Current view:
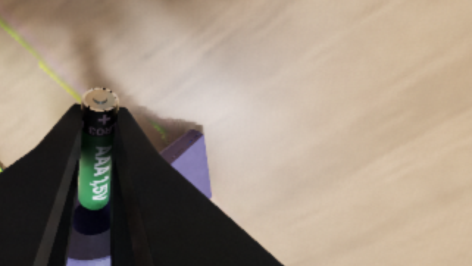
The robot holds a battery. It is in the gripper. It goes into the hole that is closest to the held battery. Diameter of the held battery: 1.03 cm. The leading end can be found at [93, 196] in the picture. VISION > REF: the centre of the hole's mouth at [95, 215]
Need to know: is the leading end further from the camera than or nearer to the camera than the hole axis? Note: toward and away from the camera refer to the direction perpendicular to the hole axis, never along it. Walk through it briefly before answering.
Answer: Leading end at [93, 196], hole at [95, 215]
Gap along the axis ≈ 4.2 mm
Pushed straight in, it lands at [96, 206]
Its miss has a component of 8.1 px further from the camera
Scale that way ≈ 2.19 px/mm
Offset = 8.1 / 2.19 = 3.7 mm
Final answer: Further
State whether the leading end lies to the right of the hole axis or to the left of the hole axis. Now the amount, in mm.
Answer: Right, 1.2 mm
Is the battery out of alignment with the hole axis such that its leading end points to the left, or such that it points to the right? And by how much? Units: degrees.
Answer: Left, 11°
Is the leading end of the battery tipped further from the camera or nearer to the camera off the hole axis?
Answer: Further
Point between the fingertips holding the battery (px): [98, 122]
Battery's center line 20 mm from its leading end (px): [96, 156]
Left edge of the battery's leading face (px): [78, 199]
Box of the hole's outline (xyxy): [71, 197, 119, 235]
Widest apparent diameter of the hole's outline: 49 px
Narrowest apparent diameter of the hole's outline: 36 px
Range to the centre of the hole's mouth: 14.3 cm
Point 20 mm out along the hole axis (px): [81, 166]
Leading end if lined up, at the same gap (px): [92, 205]
